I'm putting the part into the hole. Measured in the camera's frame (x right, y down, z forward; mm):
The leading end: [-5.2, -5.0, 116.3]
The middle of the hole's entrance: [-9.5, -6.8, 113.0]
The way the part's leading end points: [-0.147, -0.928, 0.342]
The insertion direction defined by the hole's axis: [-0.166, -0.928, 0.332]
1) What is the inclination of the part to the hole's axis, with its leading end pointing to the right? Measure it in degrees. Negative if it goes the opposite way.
1
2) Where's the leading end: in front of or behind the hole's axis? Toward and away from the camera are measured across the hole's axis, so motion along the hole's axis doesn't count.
behind
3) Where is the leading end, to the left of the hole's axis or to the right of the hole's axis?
right
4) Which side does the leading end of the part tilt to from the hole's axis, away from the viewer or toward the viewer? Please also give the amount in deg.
away, 1°
